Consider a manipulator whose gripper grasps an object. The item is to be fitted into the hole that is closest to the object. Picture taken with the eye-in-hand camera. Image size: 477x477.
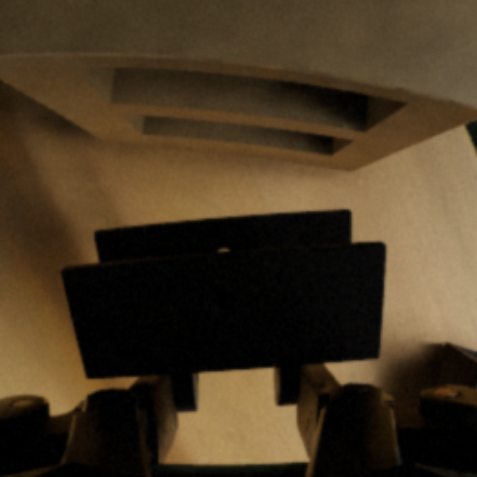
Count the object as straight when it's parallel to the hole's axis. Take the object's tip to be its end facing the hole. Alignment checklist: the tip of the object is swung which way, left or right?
left
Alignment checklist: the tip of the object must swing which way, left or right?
right
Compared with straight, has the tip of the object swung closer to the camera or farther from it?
closer
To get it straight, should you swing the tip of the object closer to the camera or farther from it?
farther
